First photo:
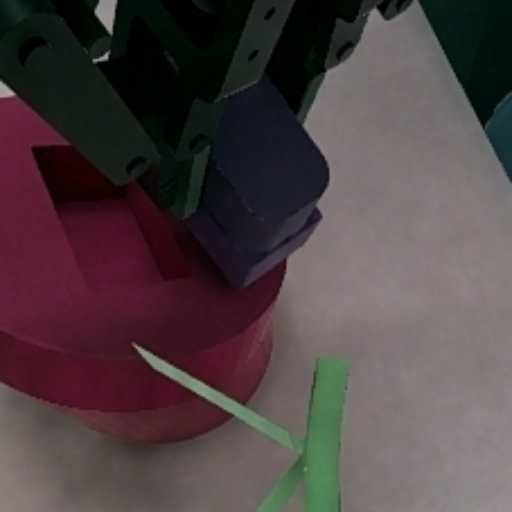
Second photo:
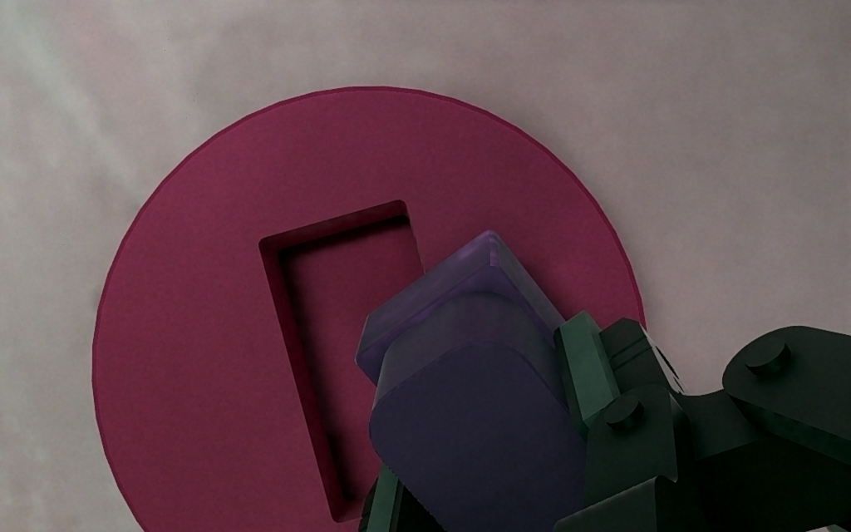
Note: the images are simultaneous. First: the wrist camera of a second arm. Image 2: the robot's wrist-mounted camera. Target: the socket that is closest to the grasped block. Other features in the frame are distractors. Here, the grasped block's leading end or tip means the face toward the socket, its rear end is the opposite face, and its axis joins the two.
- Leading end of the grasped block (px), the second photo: [521, 390]
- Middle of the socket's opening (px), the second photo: [369, 358]
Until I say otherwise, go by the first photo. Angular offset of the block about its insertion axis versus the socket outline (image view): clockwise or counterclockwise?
counterclockwise
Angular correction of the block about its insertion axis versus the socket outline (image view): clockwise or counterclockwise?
clockwise
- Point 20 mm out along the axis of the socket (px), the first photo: [112, 157]
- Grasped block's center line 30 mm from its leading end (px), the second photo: [531, 476]
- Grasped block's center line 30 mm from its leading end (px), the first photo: [230, 132]
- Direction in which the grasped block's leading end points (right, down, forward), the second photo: [0.05, -0.34, 0.94]
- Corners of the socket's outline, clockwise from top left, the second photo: [256, 239], [404, 197], [485, 480], [333, 524]
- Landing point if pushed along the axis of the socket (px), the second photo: [512, 384]
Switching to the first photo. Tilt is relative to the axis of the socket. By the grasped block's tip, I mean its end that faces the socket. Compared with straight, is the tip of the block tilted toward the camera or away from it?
The tip is tilted 25° away from the camera.
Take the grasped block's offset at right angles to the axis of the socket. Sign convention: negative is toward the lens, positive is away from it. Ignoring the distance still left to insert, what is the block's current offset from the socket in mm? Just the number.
-1.2
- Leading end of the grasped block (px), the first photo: [214, 187]
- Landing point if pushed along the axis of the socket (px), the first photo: [205, 234]
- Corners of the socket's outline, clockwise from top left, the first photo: [29, 146], [128, 144], [193, 277], [88, 289]
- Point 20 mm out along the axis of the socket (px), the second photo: [362, 361]
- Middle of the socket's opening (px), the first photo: [110, 210]
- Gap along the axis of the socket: 19.2 mm
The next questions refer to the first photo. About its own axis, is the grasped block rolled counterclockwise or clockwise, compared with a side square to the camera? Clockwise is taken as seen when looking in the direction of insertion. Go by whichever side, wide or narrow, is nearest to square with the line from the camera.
Clockwise
